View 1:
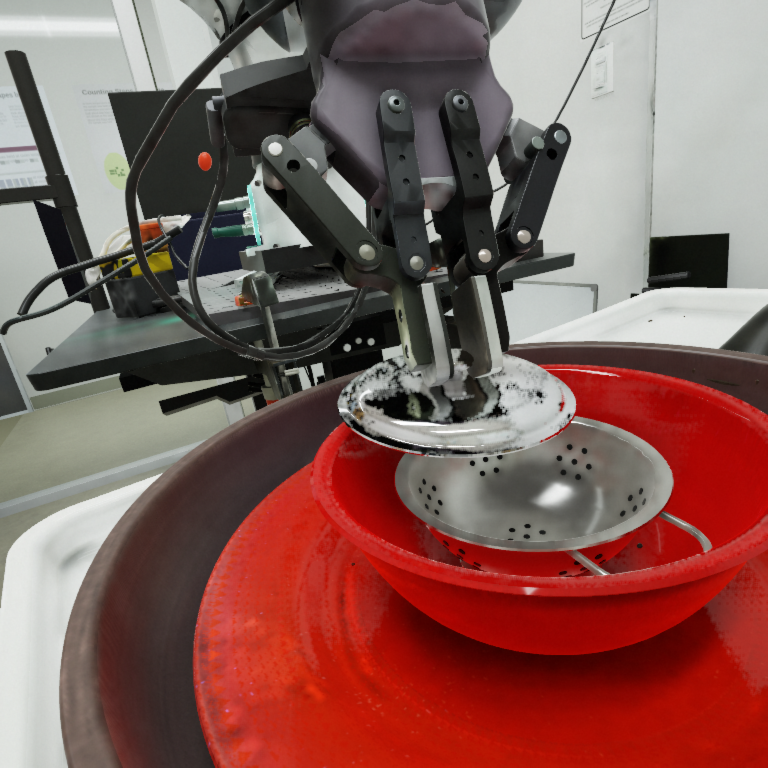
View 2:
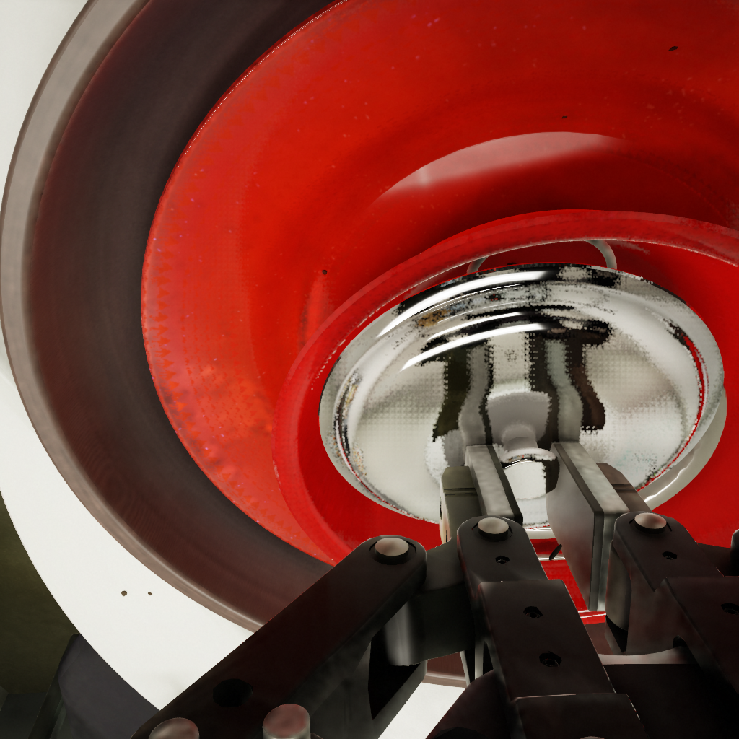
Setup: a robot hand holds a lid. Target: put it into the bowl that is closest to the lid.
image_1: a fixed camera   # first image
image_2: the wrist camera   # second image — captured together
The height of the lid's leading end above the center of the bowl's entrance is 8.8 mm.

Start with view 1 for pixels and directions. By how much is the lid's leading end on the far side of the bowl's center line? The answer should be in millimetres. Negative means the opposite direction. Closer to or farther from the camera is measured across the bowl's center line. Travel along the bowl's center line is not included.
20.7
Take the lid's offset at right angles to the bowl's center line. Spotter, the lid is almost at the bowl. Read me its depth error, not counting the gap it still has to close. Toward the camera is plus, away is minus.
-20.7 mm
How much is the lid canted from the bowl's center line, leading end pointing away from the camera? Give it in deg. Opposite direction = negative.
4
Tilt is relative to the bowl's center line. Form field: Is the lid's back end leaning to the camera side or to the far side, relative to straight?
The back end leans 4° to the camera side.
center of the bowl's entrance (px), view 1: [524, 432]
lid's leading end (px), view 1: [452, 396]
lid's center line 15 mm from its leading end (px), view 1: [452, 363]
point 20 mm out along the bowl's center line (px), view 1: [521, 382]
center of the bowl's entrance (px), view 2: [556, 474]
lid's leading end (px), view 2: [514, 419]
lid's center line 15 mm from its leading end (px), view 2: [524, 468]
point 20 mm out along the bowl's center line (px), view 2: [567, 532]
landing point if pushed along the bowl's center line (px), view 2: [511, 395]
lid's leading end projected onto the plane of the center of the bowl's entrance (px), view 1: [455, 415]
